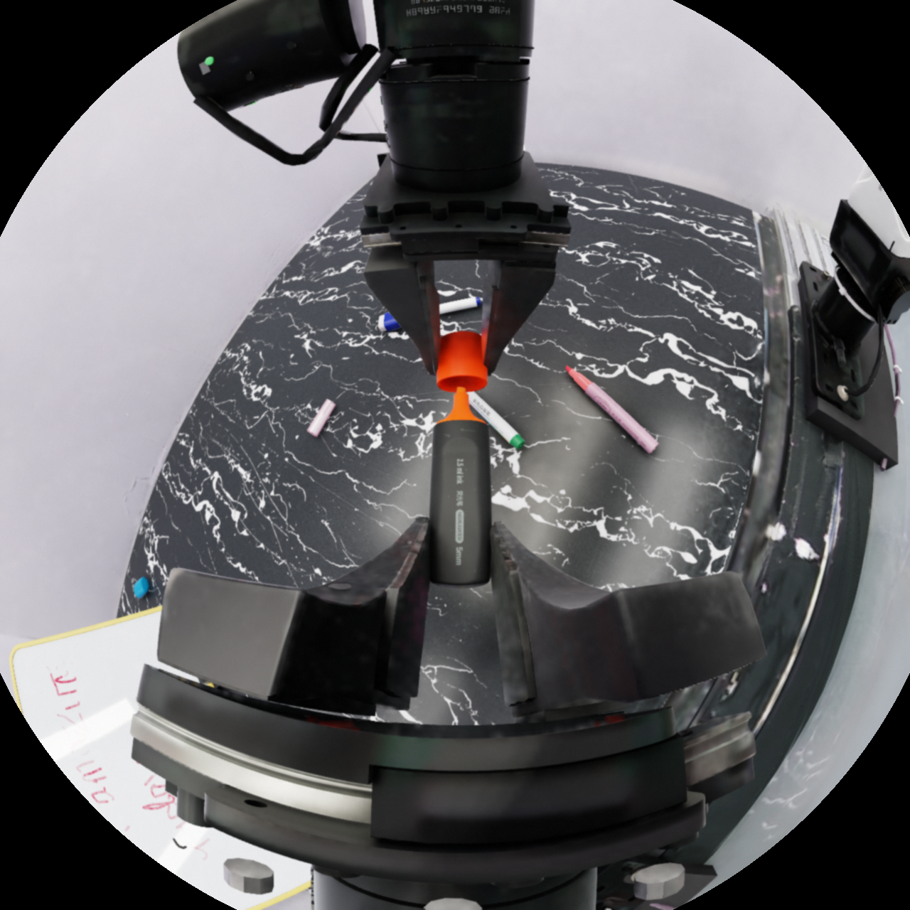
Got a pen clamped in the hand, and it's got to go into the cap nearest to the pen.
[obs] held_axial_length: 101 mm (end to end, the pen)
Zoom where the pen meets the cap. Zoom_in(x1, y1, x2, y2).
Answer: zoom_in(410, 350, 510, 450)
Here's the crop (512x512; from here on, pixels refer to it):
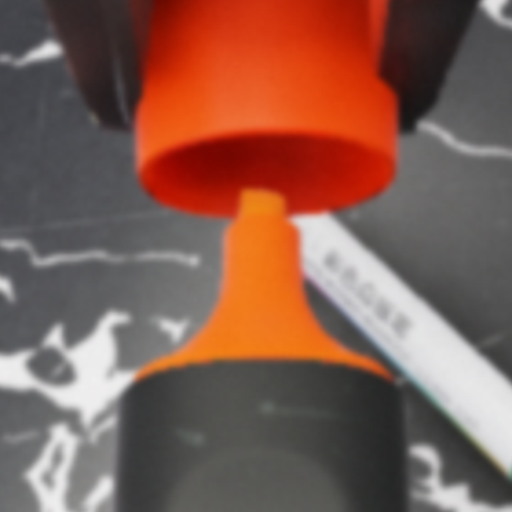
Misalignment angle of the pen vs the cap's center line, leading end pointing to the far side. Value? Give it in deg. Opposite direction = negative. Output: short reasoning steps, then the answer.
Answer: If it were straight, the pen would be seen about 56° from end-on
It's seen about 49° from end-on
Its back end leans 56 - 49 = 7° to the near side, so its leading end points to the far side
=> 7
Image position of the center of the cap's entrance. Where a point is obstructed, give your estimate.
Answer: [267, 175]
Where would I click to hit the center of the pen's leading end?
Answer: [262, 189]
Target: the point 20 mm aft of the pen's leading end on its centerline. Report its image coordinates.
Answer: [261, 345]
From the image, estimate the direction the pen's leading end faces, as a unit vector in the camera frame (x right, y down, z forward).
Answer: [0.02, -0.87, 0.49]
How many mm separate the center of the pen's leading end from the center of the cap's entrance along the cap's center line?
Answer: 1.6 mm
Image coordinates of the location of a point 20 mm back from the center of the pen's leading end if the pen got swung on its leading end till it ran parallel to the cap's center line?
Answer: [263, 358]
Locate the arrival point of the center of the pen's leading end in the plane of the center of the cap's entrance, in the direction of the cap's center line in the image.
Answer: [262, 176]
